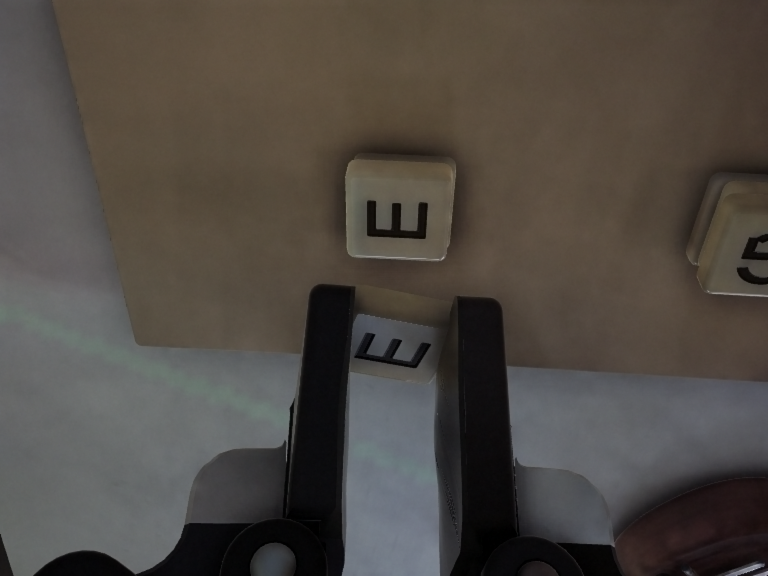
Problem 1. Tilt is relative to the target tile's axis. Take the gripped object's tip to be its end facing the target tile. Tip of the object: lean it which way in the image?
Right
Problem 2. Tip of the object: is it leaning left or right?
Left.
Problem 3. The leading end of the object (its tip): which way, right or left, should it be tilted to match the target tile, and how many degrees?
Right, 3°
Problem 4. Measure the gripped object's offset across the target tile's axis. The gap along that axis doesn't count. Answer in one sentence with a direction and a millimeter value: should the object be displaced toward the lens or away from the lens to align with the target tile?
It should be displaced 7.8 mm toward the lens.
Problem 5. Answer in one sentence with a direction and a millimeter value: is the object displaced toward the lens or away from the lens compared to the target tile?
It is displaced 7.8 mm away from the lens.
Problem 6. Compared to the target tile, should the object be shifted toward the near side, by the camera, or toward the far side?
Toward the near side, 7.8 mm.
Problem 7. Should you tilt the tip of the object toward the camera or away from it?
away
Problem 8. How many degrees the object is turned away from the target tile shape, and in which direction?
16° clockwise
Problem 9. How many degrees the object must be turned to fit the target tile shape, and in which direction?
16° counterclockwise
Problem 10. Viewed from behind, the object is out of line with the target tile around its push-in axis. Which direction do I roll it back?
Counterclockwise
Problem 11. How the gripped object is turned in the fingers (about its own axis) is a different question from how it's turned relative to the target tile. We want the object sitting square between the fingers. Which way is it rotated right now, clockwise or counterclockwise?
Right now it's rotated clockwise, by 12°.
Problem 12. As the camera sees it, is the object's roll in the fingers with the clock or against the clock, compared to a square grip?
with the clock
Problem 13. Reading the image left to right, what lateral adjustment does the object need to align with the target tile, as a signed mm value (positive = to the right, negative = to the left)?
-1.2 mm
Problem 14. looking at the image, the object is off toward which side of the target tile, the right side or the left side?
the right side
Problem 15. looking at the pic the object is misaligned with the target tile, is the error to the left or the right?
to the right
